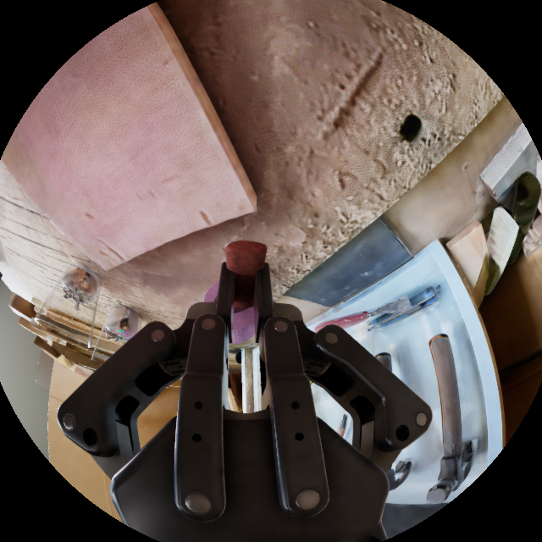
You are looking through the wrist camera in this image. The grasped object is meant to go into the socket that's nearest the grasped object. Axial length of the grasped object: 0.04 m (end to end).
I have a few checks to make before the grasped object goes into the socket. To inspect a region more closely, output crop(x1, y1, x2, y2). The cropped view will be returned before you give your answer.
crop(190, 220, 300, 330)
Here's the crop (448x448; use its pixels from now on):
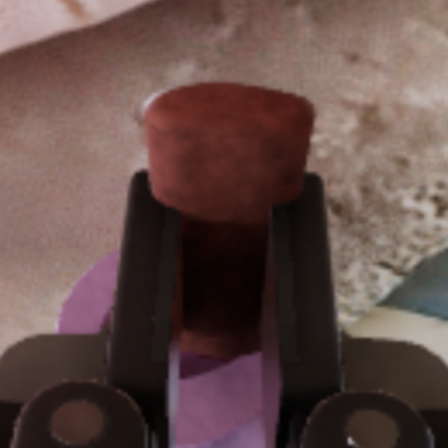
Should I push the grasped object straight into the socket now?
No. Tilt the grasped object's tail end 3 deg left and 12 deg closer to the camera, pivoting on its leading end. Move the grasped object 7 mm left and 5 mm farther from the camera. Then slide it straight in.
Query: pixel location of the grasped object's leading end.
[220, 330]
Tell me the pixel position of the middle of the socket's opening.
[172, 334]
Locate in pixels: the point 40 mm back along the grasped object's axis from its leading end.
[230, 103]
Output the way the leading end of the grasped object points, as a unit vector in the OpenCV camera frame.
[-0.12, 0.75, 0.65]
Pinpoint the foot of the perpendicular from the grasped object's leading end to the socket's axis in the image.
[168, 306]
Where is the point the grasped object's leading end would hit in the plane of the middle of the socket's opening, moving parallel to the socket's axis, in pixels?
[221, 356]
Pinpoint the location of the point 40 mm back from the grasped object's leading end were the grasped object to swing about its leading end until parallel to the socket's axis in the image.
[218, 155]
